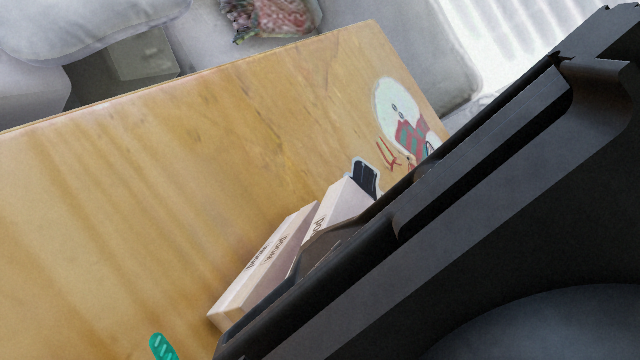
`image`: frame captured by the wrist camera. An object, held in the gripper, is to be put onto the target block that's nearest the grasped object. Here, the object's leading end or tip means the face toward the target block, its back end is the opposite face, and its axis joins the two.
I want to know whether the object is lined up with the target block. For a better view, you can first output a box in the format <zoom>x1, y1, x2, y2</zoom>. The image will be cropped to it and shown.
<zoom>150, 100, 410, 360</zoom>
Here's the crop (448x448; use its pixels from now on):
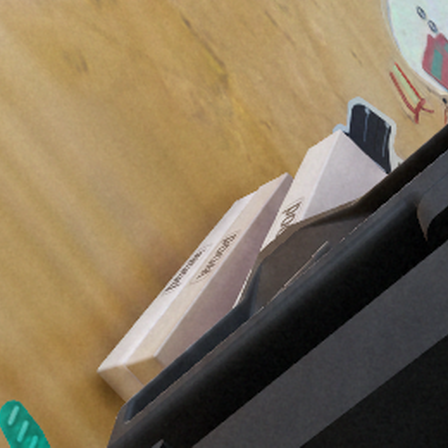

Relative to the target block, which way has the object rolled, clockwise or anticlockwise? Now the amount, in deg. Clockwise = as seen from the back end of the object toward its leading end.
7 degrees anticlockwise

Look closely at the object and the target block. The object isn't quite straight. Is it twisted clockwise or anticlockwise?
anticlockwise

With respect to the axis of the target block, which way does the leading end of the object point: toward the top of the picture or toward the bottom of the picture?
down

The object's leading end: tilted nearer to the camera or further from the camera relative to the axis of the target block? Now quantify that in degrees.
1 degree nearer

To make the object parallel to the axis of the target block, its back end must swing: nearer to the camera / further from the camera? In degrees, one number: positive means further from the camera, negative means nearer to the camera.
-1

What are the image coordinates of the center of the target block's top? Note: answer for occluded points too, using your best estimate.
(259, 281)

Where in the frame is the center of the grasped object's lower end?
(297, 268)

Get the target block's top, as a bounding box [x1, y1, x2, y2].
[151, 169, 337, 428]

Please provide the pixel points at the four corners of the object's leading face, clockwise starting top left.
(307, 149), (362, 201), (284, 425), (205, 363)

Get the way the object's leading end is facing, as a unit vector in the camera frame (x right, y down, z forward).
[-0.64, 0.44, 0.63]

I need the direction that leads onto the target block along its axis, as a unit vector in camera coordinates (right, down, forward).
[-0.66, 0.38, 0.65]

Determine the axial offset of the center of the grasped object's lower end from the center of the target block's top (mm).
16

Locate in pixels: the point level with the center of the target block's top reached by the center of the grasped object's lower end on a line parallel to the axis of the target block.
(259, 282)
